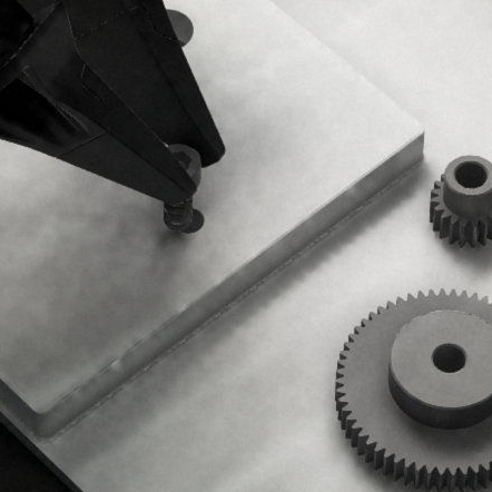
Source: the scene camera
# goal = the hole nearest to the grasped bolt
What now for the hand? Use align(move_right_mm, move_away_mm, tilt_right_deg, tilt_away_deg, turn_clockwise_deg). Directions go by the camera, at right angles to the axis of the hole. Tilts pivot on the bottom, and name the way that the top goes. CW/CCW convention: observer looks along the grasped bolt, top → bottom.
align(3.1, 2.1, -2, 2, 0)
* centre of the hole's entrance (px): (188, 220)
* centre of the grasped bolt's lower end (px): (177, 219)
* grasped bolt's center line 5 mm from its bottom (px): (178, 209)
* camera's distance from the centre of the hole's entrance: 80.2 cm
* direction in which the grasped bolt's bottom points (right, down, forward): [-0.04, 0.56, 0.83]
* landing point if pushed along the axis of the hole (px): (178, 226)
